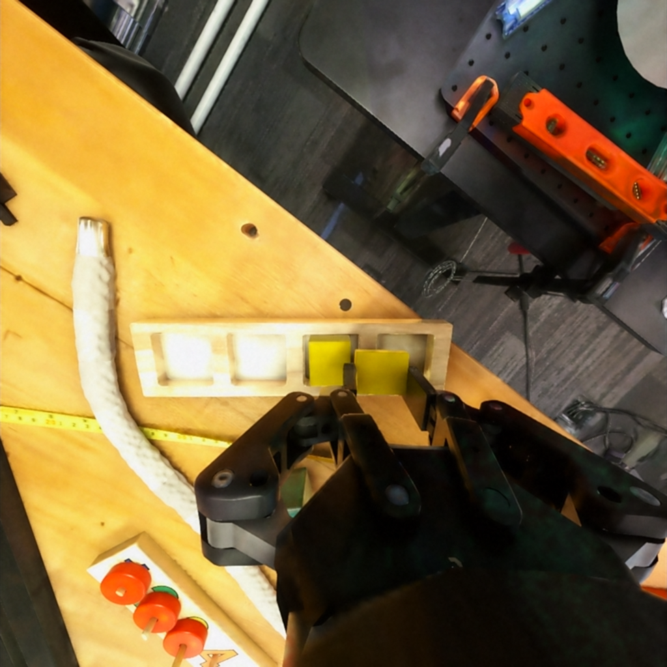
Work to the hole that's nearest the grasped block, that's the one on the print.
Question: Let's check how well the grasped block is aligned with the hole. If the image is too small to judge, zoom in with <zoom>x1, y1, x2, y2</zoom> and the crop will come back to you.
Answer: <zoom>250, 270, 480, 500</zoom>
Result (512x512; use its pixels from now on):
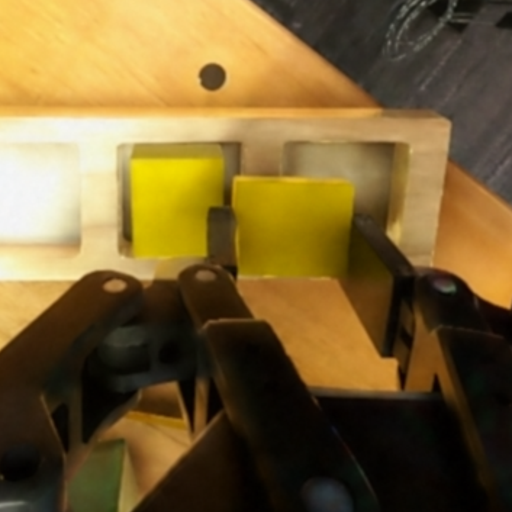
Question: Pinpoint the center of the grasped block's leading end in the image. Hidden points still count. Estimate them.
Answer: [286, 222]
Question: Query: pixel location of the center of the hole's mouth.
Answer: [341, 200]
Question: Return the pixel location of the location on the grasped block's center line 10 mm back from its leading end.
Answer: [292, 229]
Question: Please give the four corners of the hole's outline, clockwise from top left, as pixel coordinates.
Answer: [282, 140], [410, 141], [398, 257], [275, 257]
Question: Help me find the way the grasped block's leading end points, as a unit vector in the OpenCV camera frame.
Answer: [0.00, -0.08, 1.00]
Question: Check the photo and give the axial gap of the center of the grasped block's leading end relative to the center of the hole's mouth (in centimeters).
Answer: 1.4 cm
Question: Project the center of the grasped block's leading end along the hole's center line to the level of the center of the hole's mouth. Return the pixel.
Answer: [277, 204]
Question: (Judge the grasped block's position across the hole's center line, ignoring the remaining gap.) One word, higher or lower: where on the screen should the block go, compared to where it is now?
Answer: higher
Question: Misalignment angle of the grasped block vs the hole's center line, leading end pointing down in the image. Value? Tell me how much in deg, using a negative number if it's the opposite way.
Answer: 10
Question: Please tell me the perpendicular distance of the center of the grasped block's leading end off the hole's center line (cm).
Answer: 2.0 cm
